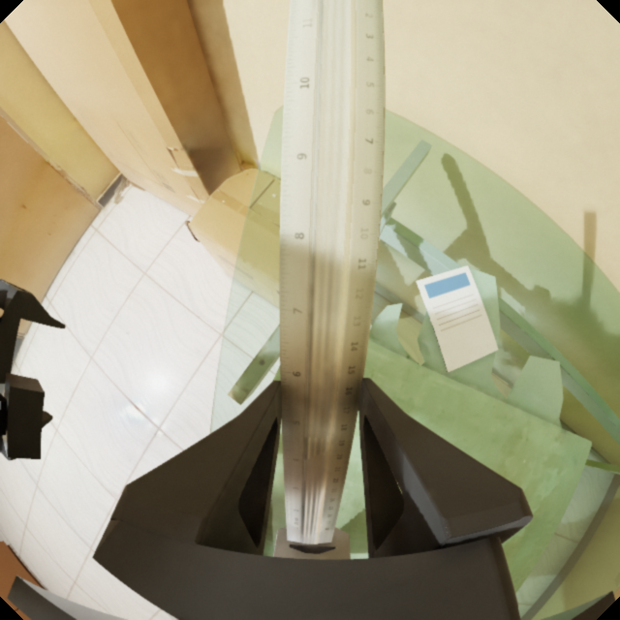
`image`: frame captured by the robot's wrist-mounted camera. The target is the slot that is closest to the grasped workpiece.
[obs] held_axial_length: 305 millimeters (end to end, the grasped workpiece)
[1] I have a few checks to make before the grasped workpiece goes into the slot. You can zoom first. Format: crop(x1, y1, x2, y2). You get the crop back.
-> crop(200, 400, 360, 560)
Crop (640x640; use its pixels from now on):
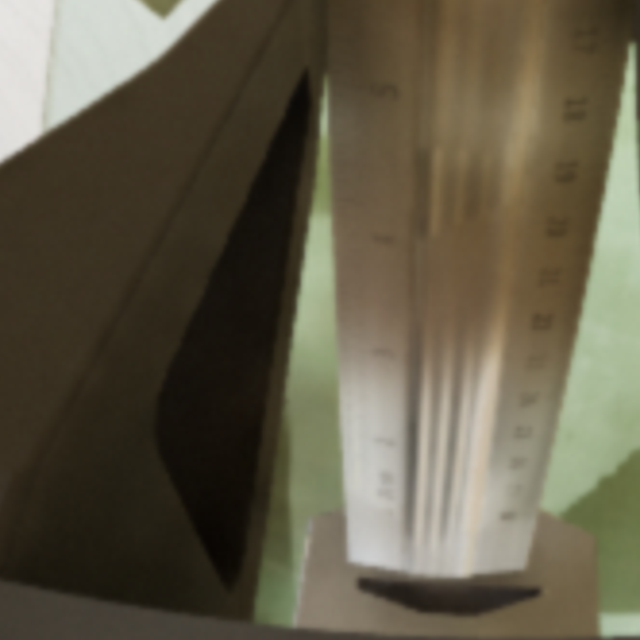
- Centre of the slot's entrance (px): (449, 599)
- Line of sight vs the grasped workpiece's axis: 23°
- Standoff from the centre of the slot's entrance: 14.7 mm
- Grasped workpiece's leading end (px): (437, 569)
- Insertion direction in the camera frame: [-0.05, 0.95, 0.32]
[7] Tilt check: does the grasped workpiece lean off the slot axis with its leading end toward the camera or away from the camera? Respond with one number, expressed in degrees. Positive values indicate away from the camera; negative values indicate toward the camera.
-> 2
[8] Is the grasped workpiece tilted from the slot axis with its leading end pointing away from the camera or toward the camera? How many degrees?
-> Away, 2°
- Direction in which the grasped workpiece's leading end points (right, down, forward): [-0.03, 0.93, 0.36]
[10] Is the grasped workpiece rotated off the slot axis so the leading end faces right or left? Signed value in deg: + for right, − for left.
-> 1
